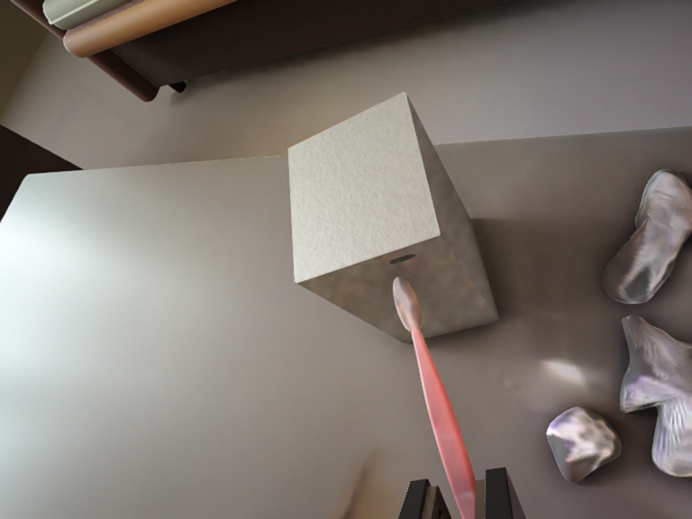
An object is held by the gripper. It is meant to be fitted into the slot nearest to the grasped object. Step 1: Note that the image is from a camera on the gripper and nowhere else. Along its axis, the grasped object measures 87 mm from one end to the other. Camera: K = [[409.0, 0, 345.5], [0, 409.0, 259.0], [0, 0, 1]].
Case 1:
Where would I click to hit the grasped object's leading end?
(398, 278)

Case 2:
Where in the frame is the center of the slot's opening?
(402, 259)

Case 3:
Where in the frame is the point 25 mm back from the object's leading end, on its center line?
(425, 361)

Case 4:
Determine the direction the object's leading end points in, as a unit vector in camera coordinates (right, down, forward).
[-0.22, -0.85, 0.49]

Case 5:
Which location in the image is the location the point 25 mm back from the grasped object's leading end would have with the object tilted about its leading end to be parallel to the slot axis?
(413, 363)

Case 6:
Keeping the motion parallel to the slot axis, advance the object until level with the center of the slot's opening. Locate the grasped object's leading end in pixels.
(397, 272)

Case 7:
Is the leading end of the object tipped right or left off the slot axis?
Left

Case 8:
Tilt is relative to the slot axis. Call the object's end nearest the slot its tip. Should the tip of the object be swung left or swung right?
It should be swung right.

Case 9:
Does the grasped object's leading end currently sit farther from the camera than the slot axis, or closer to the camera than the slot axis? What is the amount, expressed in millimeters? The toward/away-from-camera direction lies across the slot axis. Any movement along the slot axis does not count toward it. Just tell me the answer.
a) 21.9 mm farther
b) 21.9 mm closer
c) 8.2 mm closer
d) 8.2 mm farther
d
